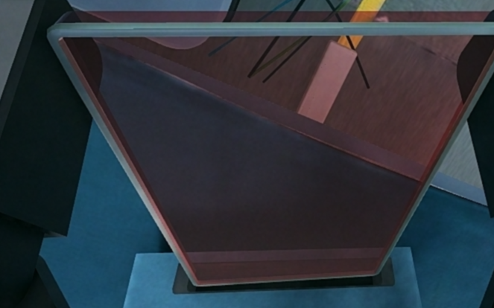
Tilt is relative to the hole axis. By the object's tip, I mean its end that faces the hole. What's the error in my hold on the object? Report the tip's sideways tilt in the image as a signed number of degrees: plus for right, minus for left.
2°
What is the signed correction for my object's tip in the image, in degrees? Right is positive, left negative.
-2°
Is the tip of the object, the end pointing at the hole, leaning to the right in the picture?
Yes
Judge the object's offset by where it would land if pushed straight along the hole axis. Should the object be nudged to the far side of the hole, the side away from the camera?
Yes
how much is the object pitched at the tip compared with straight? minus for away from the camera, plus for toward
+4°
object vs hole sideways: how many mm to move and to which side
1 mm, left
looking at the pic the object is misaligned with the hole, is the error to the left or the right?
to the right
